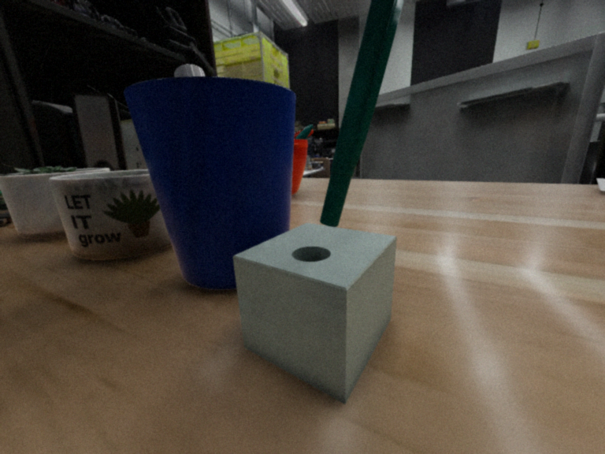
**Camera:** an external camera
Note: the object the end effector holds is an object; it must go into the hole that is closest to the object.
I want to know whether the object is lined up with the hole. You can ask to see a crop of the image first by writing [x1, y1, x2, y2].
[220, 130, 400, 310]
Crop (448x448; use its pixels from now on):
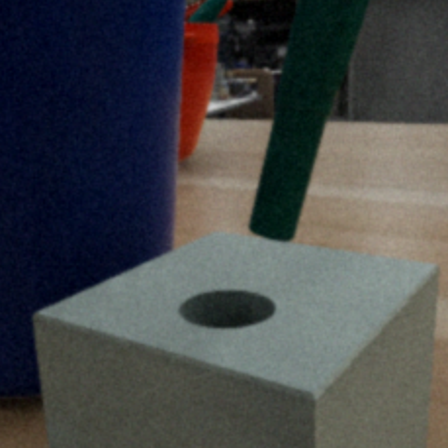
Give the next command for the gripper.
Swing the object's rear end 15° left and 6° to the near side, pivoting on its lower end. Move the object 6 mm left and 2 mm to the near side. Then push it straight in.
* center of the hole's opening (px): (227, 307)
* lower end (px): (270, 236)
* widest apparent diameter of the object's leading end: 47 px
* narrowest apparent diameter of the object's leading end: 8 px
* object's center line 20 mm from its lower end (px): (311, 77)
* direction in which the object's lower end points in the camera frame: [-0.23, 0.95, 0.21]
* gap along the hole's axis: 9 mm
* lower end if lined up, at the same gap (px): (225, 242)
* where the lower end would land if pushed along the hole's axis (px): (270, 300)
